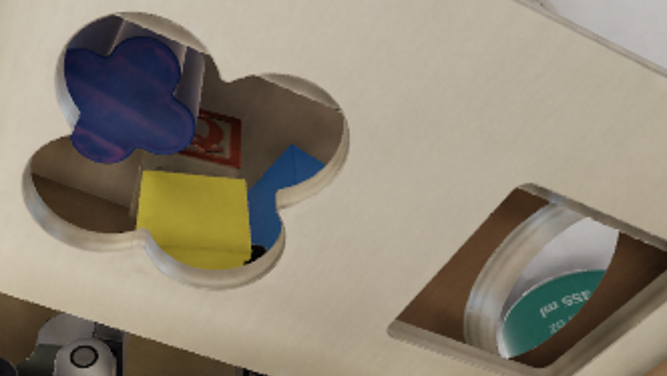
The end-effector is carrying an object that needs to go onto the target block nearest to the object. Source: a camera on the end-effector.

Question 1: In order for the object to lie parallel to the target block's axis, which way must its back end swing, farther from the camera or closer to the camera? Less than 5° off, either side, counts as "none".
none

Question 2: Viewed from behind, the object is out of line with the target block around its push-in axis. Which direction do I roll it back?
Clockwise

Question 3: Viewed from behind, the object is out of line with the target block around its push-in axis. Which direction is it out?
Counterclockwise

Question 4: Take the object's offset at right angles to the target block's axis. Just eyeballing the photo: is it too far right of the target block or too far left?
It's too far right.

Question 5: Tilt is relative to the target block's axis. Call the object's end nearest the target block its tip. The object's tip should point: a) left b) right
b

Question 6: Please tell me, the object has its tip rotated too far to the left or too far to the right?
Too far to the left.
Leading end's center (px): [189, 212]
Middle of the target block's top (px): [182, 195]
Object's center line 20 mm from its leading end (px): [188, 260]
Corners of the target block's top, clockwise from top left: [144, 144], [241, 167], [215, 241], [127, 221]
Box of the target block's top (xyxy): [127, 144, 241, 241]
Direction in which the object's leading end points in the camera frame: [-0.02, -0.64, 0.77]
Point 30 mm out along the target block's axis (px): [173, 261]
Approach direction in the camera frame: [0.03, -0.60, 0.80]
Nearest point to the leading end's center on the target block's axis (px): [180, 212]
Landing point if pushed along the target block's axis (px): [191, 195]
